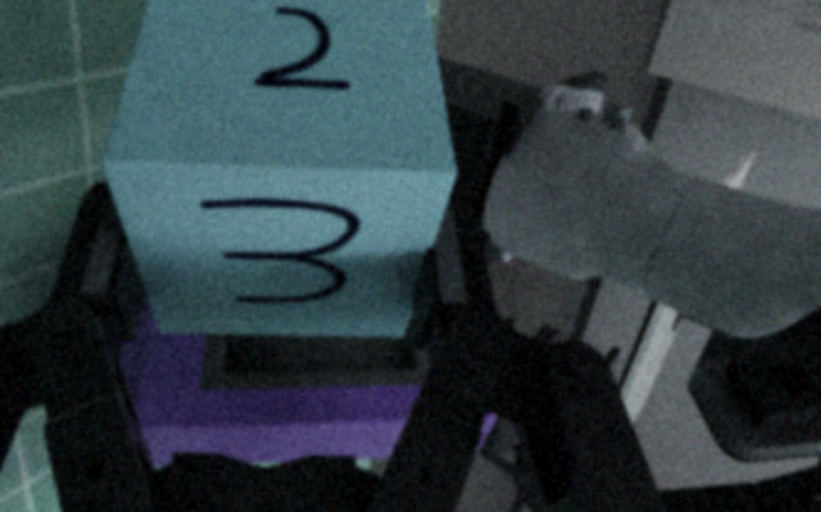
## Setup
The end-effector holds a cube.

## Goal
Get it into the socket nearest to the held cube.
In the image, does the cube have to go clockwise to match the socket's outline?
No.

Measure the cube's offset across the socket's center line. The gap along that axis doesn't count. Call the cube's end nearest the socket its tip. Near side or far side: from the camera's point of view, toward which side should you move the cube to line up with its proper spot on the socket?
Far side

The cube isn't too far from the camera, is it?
No, it isn't.

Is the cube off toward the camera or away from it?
toward

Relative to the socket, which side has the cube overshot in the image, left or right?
Left

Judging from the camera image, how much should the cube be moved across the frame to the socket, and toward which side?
10 mm toward the right

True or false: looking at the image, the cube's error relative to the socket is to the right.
False

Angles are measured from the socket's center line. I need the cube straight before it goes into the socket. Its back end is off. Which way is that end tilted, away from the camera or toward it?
Toward the camera.

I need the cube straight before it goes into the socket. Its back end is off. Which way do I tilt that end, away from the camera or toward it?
Away from the camera.
